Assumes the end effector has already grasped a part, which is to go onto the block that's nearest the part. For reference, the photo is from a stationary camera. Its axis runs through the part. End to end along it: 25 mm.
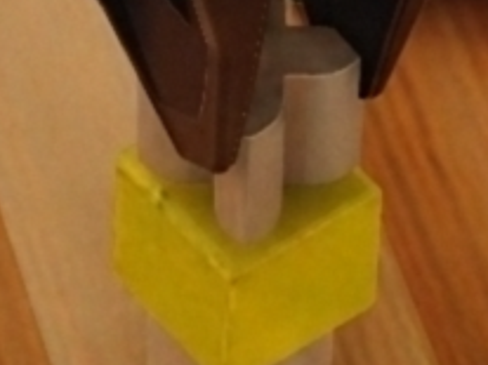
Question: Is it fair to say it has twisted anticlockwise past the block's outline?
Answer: Yes
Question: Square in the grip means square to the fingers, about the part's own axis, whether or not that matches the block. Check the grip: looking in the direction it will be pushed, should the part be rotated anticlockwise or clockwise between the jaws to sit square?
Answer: It should be rotated clockwise between the jaws.
